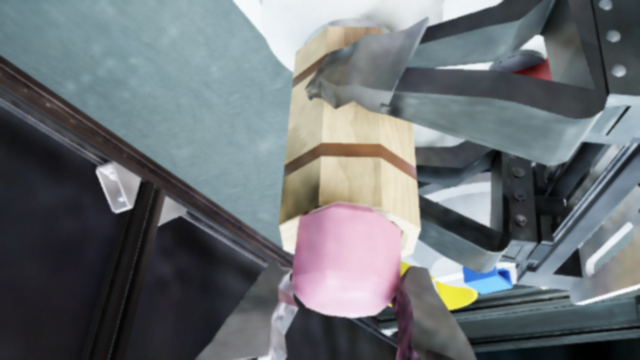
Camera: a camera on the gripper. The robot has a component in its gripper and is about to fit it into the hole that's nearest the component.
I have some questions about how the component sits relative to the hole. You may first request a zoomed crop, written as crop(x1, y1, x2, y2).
crop(190, 40, 450, 300)
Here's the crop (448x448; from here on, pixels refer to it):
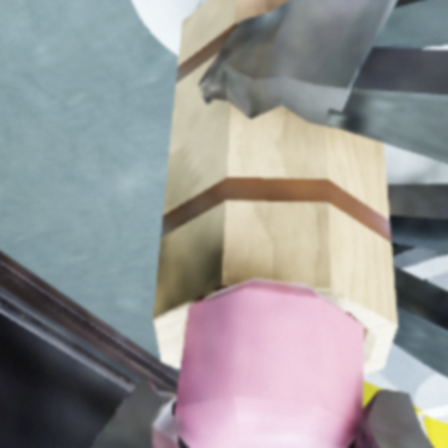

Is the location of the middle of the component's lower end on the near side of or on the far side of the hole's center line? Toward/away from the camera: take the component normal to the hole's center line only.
Near side

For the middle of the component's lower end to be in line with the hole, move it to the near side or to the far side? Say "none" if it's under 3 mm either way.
Far side

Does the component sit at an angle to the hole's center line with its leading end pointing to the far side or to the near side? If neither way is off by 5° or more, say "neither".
neither

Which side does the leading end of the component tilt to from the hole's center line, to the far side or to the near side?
Near side

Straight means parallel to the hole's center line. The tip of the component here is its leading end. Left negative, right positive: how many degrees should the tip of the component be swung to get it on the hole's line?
-3.5°

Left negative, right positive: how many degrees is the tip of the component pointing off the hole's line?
3.5°
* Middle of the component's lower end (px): (274, 306)
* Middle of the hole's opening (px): (272, 345)
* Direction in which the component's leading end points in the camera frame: [0.10, -0.86, 0.50]
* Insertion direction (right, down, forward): [0.04, -0.84, 0.54]
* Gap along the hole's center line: 2.0 mm
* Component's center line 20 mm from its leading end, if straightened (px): (273, 425)
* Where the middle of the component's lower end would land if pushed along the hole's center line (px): (274, 295)
